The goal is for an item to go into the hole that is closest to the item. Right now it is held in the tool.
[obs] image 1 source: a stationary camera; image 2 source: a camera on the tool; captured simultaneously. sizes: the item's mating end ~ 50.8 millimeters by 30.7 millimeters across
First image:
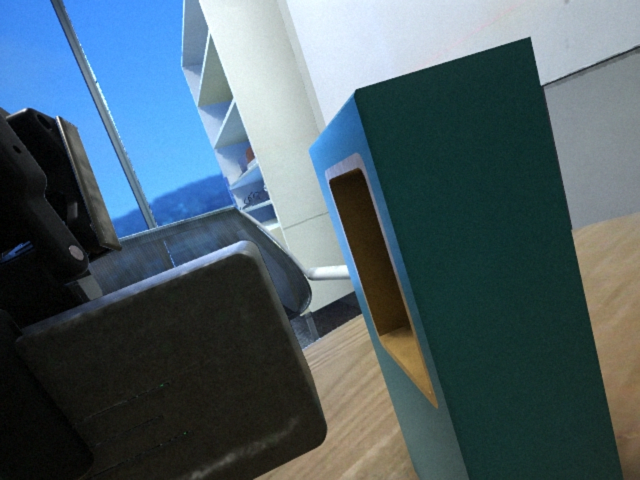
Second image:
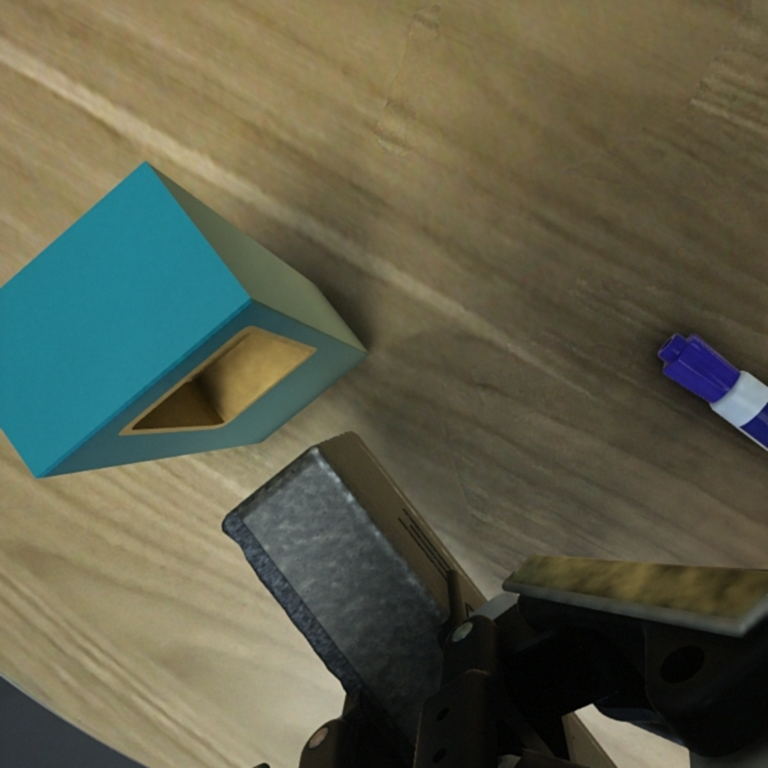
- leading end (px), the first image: x=289, y=325
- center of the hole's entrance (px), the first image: x=372, y=272
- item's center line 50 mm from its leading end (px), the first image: x=103, y=408
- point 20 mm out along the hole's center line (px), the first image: x=303, y=299
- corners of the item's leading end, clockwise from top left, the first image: x=255, y=237, x=313, y=375, x=332, y=439, x=251, y=249
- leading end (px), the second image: x=292, y=468
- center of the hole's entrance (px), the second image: x=232, y=385
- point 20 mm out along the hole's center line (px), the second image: x=278, y=447
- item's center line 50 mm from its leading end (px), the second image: x=410, y=621
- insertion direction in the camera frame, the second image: [-0.61, -0.78, 0.12]
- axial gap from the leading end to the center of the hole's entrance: 25.9 mm
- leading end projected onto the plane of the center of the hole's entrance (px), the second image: x=235, y=391
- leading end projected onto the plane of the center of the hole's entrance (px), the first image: x=376, y=291
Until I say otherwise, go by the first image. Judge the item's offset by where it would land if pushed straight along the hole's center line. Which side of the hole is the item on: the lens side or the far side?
the far side
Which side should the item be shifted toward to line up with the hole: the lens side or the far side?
the lens side
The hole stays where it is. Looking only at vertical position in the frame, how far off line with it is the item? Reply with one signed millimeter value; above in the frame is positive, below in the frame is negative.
-5.0 mm
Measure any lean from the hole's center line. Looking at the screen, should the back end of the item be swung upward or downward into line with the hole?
upward
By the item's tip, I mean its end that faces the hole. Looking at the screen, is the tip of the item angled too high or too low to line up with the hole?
Too high
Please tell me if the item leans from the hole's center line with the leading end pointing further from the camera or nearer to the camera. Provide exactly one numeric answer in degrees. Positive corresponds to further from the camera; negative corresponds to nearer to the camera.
-0.7
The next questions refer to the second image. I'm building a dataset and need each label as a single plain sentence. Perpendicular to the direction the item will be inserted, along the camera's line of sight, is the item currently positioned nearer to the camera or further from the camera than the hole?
It is positioned further from the camera.
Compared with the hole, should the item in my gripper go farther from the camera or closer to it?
It should go closer to the camera.
